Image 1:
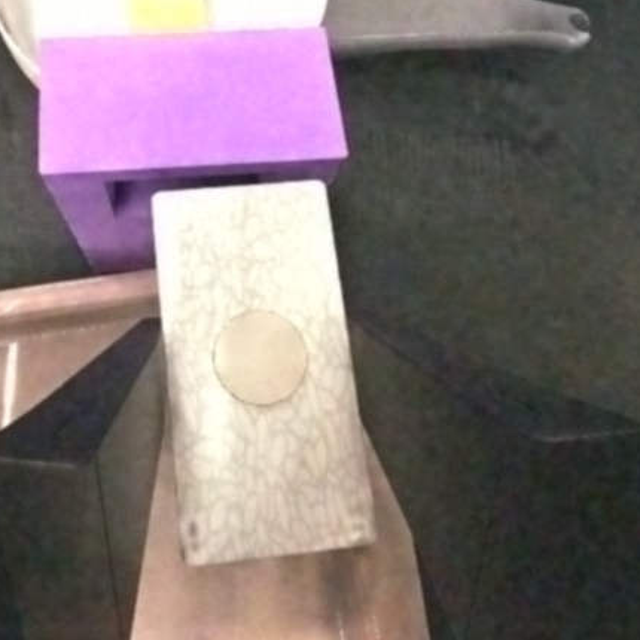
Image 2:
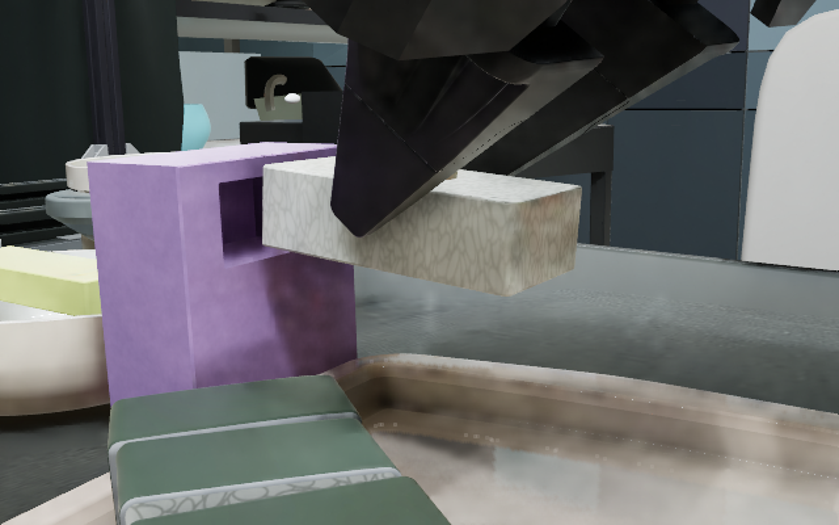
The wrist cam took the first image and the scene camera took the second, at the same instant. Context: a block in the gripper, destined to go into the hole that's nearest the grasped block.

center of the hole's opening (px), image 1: x=190, y=197
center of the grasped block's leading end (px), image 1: x=233, y=200
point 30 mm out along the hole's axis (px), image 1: x=200, y=324
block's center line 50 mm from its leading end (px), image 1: x=259, y=431
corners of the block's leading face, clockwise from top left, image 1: x=151, y=190, x=325, y=178, x=300, y=208, x=153, y=219
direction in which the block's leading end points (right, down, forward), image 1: [-0.09, -0.97, 0.21]
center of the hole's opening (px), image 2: x=274, y=215
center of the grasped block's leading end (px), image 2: x=306, y=197
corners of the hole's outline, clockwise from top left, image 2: x=218, y=183, x=319, y=167, x=322, y=243, x=224, y=269
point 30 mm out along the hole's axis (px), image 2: x=366, y=223
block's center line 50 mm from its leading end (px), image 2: x=470, y=225
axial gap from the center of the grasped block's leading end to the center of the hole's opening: 3.1 mm
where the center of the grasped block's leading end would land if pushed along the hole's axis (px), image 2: x=297, y=196
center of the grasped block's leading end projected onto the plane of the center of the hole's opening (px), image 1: x=231, y=187
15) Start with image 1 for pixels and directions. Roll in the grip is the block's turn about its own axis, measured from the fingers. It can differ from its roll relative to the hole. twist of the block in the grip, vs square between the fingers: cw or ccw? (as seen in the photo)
cw
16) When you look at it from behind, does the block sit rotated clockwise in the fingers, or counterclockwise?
clockwise
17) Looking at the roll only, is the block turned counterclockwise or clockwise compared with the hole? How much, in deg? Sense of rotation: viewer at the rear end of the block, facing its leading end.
clockwise, 1°
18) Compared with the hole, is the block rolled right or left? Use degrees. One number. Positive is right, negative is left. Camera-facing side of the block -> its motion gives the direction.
1
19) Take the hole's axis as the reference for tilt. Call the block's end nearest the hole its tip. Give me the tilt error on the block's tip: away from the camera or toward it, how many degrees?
Toward the camera, 5°
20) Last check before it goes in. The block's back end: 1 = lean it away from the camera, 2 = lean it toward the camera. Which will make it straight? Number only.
2
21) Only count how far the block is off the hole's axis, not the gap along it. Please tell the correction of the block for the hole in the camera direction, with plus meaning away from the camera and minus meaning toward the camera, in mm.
+2.8 mm
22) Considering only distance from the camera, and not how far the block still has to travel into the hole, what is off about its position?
It is too close to the camera
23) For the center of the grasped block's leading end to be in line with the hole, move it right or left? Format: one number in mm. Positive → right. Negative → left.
-9.7
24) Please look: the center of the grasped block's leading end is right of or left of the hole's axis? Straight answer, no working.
right
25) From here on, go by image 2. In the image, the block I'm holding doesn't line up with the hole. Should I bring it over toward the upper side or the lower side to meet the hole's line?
lower
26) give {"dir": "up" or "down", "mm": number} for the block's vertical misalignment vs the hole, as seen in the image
{"dir": "up", "mm": 5.4}
